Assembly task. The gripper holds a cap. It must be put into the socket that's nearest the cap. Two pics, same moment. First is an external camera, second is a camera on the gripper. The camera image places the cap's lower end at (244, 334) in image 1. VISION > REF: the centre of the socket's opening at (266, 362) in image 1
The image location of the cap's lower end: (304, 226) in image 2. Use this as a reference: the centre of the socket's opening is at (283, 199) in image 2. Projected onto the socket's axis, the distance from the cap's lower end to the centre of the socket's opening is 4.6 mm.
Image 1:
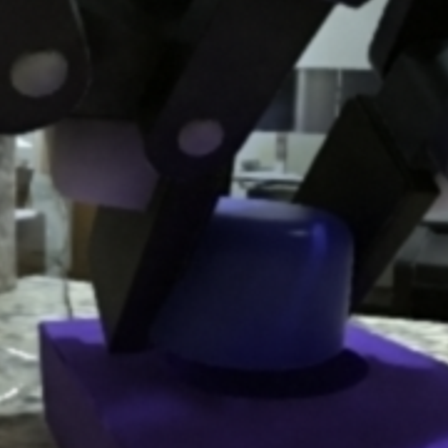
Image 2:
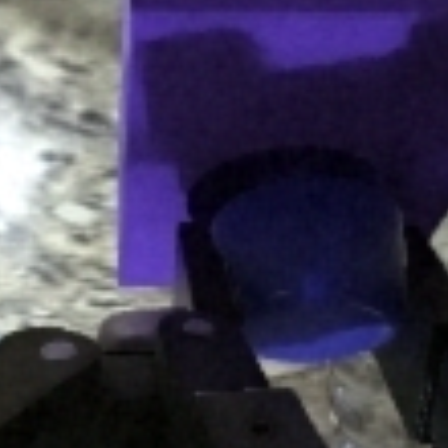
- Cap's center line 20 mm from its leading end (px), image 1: (255, 208)
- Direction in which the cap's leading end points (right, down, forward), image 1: [-0.11, 0.98, 0.14]
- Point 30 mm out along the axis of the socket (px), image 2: (298, 366)
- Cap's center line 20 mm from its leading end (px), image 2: (312, 334)
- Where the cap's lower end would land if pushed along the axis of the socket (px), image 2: (302, 202)
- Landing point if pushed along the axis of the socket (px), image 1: (244, 362)
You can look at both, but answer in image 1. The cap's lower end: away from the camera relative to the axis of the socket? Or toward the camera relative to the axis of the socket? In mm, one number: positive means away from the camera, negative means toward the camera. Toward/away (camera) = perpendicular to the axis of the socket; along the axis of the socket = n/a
-0.6
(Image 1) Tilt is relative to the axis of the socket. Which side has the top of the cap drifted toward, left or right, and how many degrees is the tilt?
Right, 3°
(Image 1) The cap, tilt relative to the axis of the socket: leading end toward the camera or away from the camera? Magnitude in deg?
Away, 2 degrees
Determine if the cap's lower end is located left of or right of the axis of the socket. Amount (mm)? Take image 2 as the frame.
Right, 3.0 mm
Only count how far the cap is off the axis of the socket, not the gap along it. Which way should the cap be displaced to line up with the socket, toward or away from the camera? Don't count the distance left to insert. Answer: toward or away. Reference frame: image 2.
toward
